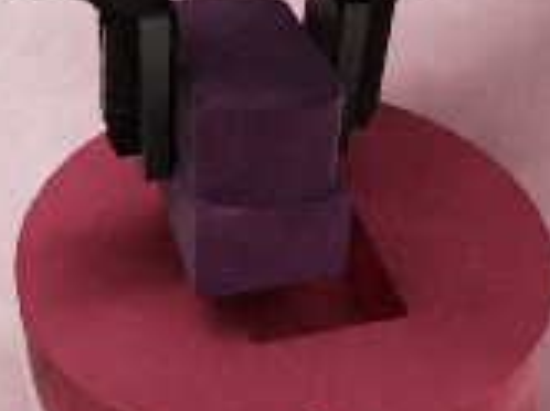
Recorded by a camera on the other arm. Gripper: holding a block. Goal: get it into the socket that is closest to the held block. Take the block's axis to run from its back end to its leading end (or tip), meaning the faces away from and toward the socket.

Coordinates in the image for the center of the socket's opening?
(289, 230)

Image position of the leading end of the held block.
(237, 205)

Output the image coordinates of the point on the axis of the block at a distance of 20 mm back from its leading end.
(240, 126)

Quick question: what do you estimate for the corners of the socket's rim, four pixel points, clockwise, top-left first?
(187, 158), (322, 140), (410, 316), (251, 345)

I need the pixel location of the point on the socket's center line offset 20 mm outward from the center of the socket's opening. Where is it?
(297, 159)

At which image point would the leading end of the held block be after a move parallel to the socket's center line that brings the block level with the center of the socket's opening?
(236, 229)

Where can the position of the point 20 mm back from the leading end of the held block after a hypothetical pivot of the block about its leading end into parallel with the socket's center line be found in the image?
(242, 131)

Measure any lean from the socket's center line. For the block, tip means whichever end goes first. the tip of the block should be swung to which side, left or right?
left

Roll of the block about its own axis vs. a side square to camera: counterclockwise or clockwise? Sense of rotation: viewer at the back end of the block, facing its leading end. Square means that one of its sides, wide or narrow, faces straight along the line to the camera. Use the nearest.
counterclockwise

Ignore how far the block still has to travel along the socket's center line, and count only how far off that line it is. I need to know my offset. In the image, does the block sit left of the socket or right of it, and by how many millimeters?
Left of it, 12.4 mm

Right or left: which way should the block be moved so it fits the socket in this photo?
right

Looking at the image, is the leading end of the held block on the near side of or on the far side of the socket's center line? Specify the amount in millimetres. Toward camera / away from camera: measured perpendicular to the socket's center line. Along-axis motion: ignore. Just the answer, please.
0.4 mm to the near side

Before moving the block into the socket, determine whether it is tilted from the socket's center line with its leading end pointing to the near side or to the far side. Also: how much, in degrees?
5.9° to the near side

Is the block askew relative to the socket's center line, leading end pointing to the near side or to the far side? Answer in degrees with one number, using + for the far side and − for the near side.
-5.9
